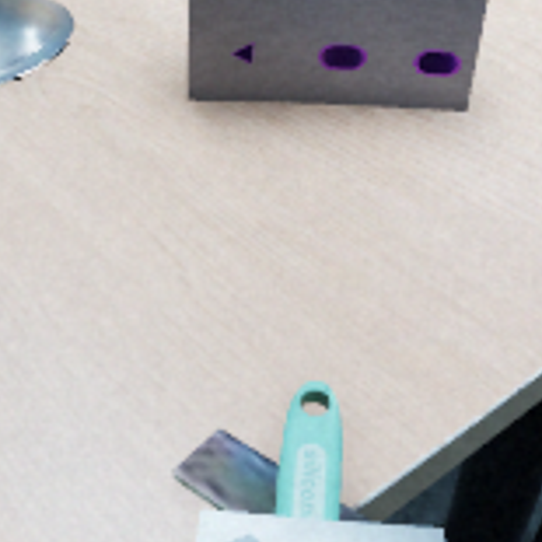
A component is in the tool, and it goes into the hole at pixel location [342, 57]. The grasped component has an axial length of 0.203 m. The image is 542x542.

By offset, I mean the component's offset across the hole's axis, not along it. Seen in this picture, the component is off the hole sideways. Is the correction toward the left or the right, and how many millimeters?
Toward the right, 19.9 mm
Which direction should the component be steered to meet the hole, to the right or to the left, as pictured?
It should be steered to the right.
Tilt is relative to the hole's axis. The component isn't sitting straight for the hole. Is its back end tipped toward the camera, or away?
Away
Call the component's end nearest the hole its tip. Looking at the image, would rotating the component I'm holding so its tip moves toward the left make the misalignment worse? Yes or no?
No
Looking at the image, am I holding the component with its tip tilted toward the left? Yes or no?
No
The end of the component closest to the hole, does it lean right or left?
It leans right.
